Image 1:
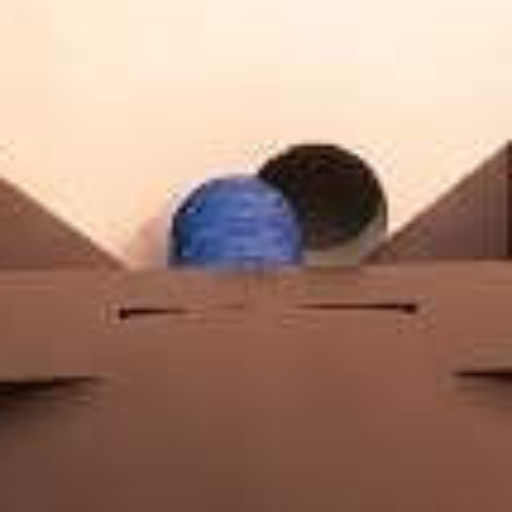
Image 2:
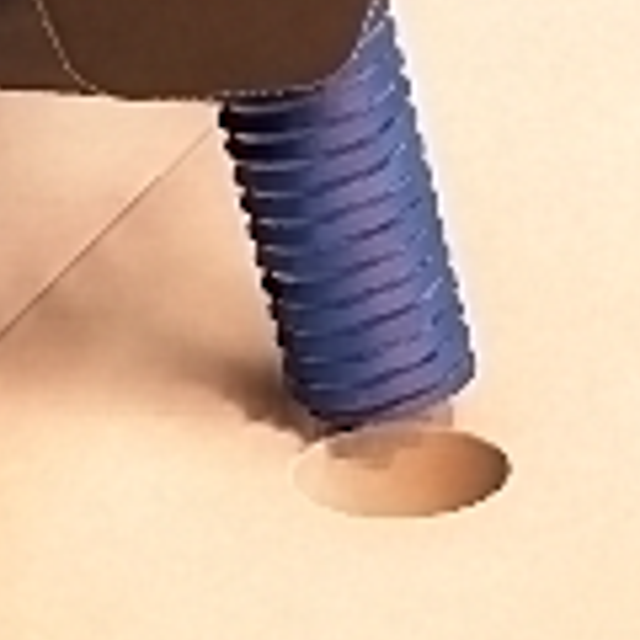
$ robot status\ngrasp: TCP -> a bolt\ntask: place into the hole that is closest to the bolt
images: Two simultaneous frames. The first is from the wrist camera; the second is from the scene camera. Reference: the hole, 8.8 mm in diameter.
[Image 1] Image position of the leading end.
(234, 237)

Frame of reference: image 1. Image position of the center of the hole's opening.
(314, 216)

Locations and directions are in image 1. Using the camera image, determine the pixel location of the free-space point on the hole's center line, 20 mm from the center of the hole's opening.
(310, 272)

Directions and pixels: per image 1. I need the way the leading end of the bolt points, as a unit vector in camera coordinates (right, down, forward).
[-0.06, -0.33, 0.94]

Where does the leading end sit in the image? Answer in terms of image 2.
(384, 381)

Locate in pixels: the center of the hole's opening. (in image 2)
(400, 468)

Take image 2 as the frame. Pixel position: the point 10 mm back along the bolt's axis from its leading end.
(332, 174)

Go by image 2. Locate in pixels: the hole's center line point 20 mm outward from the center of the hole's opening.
(387, 11)

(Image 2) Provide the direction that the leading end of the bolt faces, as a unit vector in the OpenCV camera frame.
[0.28, 0.84, 0.47]

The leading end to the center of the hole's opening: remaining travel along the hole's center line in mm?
2 mm

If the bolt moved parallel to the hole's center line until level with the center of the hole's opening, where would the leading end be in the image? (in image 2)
(385, 418)

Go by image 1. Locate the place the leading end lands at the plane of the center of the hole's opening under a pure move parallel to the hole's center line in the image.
(235, 232)

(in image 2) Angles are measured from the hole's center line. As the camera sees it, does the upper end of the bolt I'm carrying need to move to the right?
Yes

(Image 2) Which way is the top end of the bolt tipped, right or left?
It's tipped left.

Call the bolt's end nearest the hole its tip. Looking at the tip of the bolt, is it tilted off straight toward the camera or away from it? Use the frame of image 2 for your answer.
Away

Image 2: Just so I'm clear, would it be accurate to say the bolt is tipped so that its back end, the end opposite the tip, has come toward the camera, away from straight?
Yes

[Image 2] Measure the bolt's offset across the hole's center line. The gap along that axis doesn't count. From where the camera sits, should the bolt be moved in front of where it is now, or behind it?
in front

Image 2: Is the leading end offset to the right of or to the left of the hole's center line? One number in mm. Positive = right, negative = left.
-1
